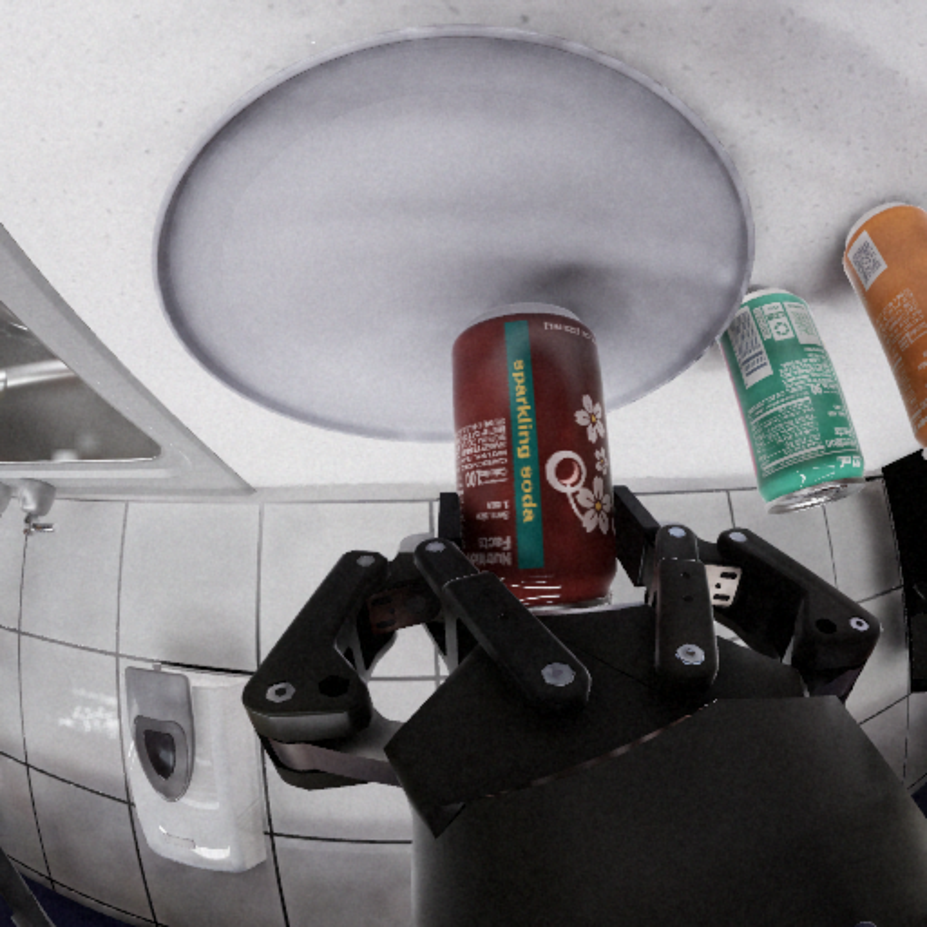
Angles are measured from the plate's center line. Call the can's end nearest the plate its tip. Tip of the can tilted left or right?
Right
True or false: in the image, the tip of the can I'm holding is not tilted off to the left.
True
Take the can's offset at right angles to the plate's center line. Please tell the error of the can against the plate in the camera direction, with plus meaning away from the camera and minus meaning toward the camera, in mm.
-15 mm
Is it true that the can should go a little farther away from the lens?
Yes
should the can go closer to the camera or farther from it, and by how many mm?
farther from the camera, 15 mm
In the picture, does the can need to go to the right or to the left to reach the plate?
It needs to go to the left.
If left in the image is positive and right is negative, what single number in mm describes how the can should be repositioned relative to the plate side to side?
+27 mm
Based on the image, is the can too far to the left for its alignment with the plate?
No
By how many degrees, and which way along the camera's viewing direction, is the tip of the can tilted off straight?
10° toward the camera
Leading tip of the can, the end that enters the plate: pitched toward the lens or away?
Toward the lens
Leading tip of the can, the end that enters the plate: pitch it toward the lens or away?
Away
